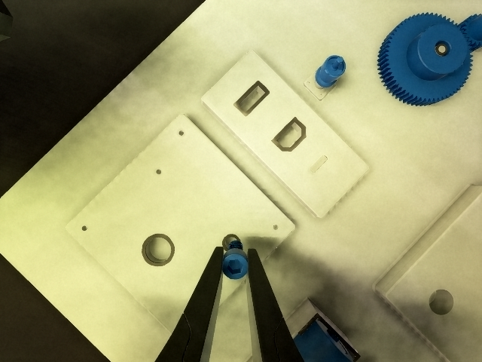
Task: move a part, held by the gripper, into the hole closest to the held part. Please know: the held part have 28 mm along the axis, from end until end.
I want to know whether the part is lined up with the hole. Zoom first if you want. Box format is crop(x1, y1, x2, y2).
crop(180, 200, 280, 300)
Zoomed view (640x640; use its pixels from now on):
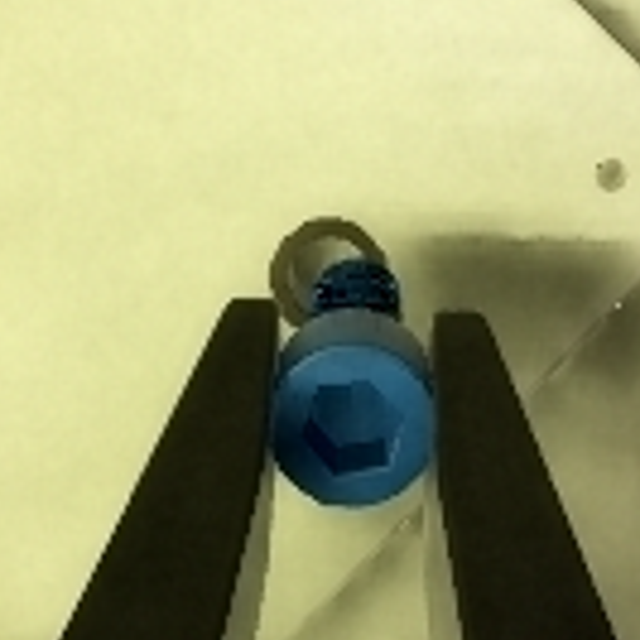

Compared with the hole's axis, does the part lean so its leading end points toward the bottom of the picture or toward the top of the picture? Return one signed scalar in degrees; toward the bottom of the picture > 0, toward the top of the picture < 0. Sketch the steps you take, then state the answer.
Leading end at (357, 298)
20 mm back along its center line: (353, 383)
If it were straight, that would be at (358, 363)
The difference has a component of 20.4 px toward the bottom of the picture
At about 12.47 px/mm, that's 20.4 / 12.47 = 1.6 mm
Its rear end leans asin(1.6 / 20) = 5° that way, so its leading end points toward the top of the picture
=> -5

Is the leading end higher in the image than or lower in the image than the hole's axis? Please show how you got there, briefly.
Leading end at (357, 298), hole at (328, 279)
Gap along the axis ≈ 17.6 mm
Pushed straight in, it lands at (355, 254)
Its miss has a component of 24.9 px toward the top of the picture
Scale that way ≈ 9.5 px/mm
Offset = 24.9 / 9.5 = 2.6 mm
=> higher

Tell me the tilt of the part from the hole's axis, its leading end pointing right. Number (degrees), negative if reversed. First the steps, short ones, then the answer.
Leading end at (357, 298)
20 mm back along its center line: (353, 383)
If it were straight, that would be at (358, 363)
The difference has a component of 5.0 px left
At about 12.41 px/mm, that's 5.0 / 12.41 = 0.4 mm
Its rear end leans asin(0.4 / 20) = 1° that way, so its leading end points right
=> 1
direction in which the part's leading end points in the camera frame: [-0.01, -0.07, 1.00]
